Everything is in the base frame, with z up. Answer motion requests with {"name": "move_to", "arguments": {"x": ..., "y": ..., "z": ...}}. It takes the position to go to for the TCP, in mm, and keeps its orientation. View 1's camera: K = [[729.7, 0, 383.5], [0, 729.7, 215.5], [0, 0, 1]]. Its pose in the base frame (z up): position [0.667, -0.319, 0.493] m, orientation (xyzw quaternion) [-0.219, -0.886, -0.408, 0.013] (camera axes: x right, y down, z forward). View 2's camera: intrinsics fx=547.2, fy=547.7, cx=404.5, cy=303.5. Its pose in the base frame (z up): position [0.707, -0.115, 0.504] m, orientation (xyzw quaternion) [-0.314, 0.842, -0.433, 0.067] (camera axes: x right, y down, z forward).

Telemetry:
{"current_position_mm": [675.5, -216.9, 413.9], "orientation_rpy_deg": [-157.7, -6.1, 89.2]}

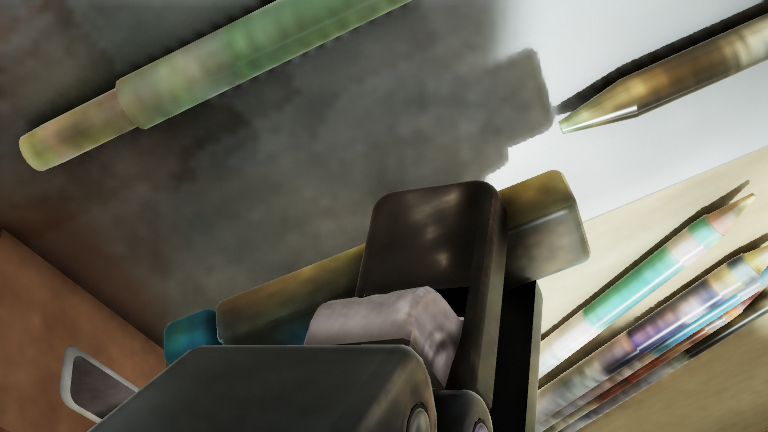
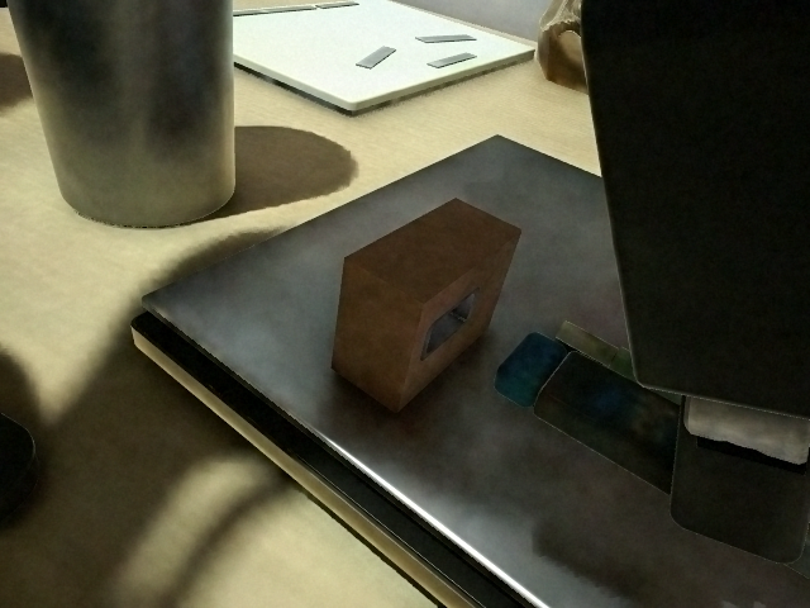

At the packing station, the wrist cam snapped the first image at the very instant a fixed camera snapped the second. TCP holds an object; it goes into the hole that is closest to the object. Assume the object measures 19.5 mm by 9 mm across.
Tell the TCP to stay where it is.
{"name": "move_to", "arguments": {"x": 675.5, "y": -216.9, "z": 413.9}}
